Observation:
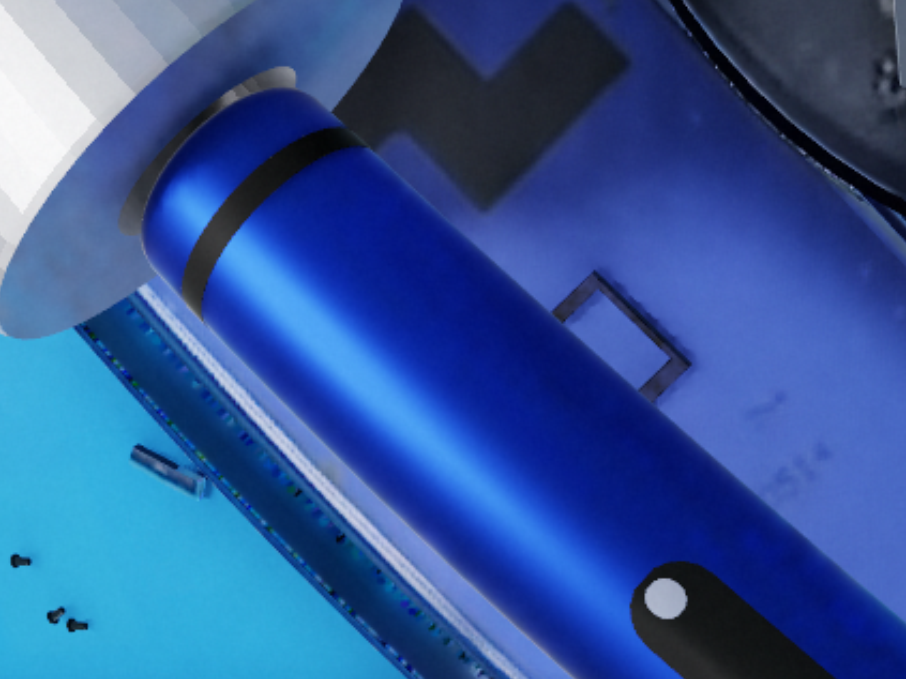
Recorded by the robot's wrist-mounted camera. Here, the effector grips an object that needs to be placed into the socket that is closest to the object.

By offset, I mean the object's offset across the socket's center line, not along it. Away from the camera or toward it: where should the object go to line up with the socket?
Away from it

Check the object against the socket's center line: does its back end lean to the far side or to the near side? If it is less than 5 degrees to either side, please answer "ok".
Near side

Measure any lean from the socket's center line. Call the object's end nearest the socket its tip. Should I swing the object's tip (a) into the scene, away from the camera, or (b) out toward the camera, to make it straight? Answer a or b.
b

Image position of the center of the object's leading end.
(219, 167)

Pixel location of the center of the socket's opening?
(208, 152)

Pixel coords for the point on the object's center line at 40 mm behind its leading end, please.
(646, 570)

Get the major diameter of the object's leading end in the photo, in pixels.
230 px

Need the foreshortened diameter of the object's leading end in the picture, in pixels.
102 px

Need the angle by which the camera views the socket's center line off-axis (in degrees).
74.2 degrees

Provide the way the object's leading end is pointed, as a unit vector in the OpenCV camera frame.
[-0.75, -0.64, 0.16]

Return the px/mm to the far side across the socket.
3.7

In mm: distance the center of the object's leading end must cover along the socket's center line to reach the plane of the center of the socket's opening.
2 mm

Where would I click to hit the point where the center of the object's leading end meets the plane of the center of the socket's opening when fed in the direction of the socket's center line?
(199, 145)

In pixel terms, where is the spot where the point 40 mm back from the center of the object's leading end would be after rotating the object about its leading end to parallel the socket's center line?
(619, 583)
